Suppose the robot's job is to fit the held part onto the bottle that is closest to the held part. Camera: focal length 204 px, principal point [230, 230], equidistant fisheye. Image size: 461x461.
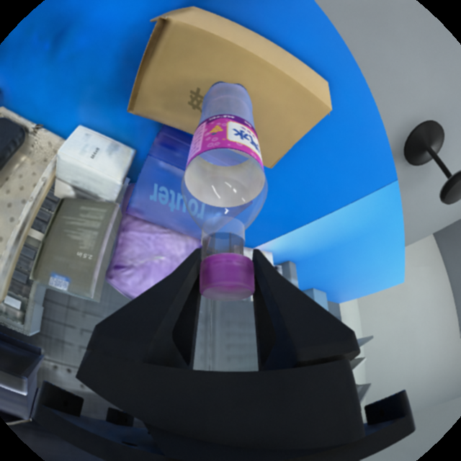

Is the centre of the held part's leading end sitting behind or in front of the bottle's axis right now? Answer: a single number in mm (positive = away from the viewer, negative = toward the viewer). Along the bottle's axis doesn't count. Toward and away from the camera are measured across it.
2
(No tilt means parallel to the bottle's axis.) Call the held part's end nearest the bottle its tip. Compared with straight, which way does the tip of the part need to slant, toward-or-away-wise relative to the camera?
Toward the camera
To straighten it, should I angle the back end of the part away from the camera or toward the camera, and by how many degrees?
Away from the camera, 4 degrees
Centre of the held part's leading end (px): [226, 265]
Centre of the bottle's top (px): [222, 262]
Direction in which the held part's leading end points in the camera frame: [-0.02, -0.81, 0.59]
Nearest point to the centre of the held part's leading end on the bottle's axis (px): [222, 264]
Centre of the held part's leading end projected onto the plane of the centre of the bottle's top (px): [227, 263]
